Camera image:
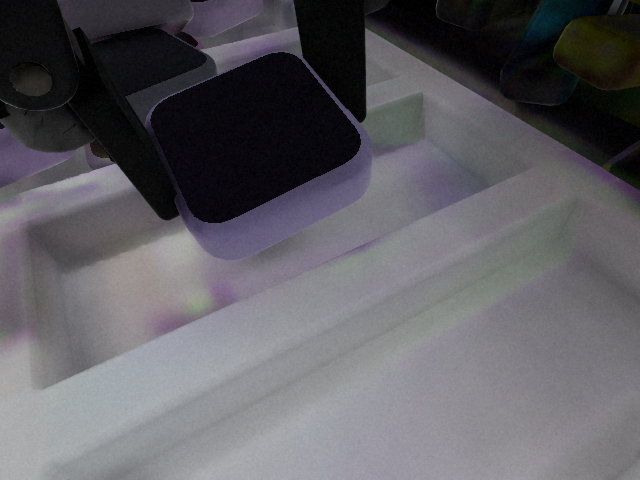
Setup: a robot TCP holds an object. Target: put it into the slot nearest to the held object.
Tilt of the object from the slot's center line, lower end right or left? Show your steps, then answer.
Lower end at [264, 167]
10 mm back along its center line: [255, 143]
If it were straight, that would be at [259, 136]
The difference has a component of 4.0 px left
At about 3.96 px/mm, that's 4.0 / 3.96 = 1.0 mm
Its upper end leans asin(1.0 / 10) = 6° that way, so its lower end points right
=> right
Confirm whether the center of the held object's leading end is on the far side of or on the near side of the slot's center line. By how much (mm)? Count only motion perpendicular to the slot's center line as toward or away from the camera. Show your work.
Lower end at [264, 167], slot at [293, 194]
Gap along the axis ≈ 7.5 mm
Pushed straight in, it lands at [267, 188]
Its miss has a component of 9.0 px to the far side
Scale that way ≈ 2.26 px/mm
Offset = 9.0 / 2.26 = 4.0 mm
=> 4.0 mm to the far side
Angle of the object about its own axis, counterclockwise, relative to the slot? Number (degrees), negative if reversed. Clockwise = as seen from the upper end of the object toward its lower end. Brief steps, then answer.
Across its lower end, its midline runs from [186, 205] to [337, 132]
Matched to the slot, that would run from [187, 207] to [336, 130]
So it's rolled about 2° clockwise
=> -2
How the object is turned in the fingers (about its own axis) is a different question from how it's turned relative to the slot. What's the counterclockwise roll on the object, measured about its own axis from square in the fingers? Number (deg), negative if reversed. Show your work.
Across its lower end, its midline runs from [186, 205] to [337, 132]
Square in the fingers, that would run from [186, 206] to [337, 131]
So it's rolled about 1° clockwise
=> -1
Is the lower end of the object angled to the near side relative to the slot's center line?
no
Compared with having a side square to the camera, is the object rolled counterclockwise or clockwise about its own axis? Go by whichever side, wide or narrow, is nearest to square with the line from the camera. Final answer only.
counterclockwise
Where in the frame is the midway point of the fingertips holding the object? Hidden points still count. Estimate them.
[258, 153]
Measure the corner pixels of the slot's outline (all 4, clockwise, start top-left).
[23, 227], [424, 94], [536, 165], [36, 391]
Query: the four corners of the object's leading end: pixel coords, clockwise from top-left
[159, 146], [300, 83], [383, 191], [218, 276]
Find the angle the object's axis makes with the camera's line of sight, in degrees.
40
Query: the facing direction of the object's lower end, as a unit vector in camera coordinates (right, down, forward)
[0.09, 0.46, 0.88]
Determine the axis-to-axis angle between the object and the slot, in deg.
16
